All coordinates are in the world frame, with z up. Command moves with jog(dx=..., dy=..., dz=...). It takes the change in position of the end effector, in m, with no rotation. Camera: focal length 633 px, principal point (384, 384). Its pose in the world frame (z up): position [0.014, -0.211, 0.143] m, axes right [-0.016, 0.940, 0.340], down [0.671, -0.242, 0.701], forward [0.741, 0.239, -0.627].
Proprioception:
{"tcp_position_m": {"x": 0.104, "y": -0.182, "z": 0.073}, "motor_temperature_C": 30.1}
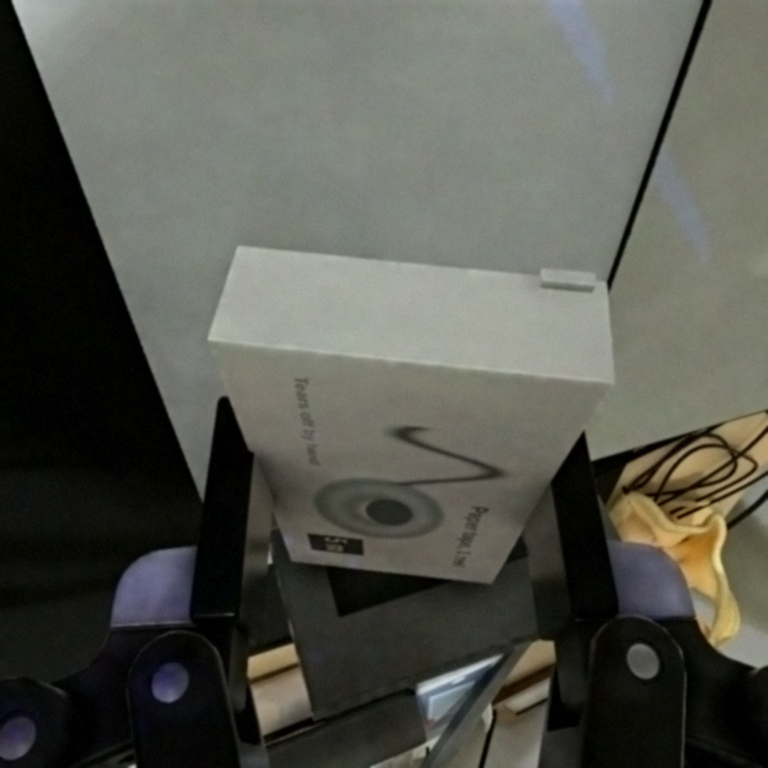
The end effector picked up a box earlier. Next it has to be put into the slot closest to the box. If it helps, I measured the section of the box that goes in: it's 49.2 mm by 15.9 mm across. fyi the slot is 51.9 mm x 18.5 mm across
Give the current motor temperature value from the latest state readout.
30.1 C

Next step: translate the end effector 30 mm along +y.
jog(dx=0.000, dy=0.030, dz=0.000)

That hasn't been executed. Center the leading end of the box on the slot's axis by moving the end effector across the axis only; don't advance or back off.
jog(dx=0.001, dy=0.008, dz=0.003)
